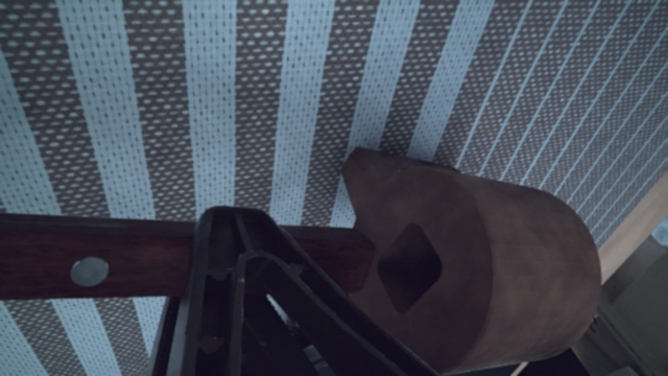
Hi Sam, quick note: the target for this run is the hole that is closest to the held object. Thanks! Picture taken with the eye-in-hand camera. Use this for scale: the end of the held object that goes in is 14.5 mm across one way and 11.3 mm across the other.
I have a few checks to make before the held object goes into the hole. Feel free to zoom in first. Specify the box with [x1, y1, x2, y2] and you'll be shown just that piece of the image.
[290, 160, 490, 360]
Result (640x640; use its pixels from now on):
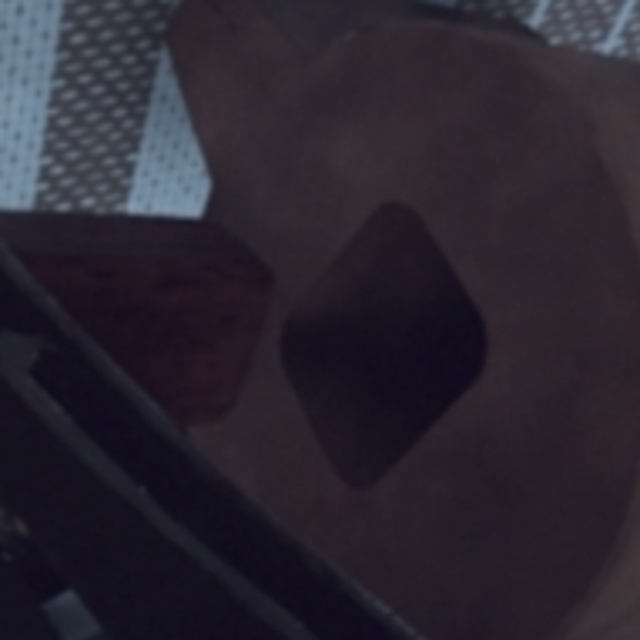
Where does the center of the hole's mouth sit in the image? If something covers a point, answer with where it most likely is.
(375, 344)
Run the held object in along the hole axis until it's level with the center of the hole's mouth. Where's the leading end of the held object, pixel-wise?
(316, 324)
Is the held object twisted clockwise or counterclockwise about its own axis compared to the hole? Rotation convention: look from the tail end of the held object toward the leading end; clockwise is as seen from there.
Counterclockwise
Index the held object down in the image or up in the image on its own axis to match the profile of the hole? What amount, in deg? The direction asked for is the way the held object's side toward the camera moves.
21 degrees down
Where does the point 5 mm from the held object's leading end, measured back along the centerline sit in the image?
(178, 320)
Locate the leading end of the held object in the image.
(228, 320)
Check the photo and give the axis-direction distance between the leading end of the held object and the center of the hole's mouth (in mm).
9.3
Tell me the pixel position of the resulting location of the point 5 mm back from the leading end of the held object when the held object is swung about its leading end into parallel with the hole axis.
(177, 319)
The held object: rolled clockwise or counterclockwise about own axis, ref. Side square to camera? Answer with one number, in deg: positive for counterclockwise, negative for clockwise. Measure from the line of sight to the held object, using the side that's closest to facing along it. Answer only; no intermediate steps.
-29
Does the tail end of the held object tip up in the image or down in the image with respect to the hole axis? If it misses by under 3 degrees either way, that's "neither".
neither
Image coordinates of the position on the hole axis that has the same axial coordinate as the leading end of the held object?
(286, 342)
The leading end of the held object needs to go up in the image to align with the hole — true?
No
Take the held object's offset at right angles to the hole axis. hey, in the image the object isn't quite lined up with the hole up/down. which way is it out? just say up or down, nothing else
up
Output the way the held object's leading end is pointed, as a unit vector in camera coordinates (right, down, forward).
[0.81, 0.10, 0.58]
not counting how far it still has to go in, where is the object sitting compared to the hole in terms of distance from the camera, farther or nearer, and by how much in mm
farther, 7.0 mm
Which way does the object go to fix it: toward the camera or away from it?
Toward the camera, 7.0 mm.
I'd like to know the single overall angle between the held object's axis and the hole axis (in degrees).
1
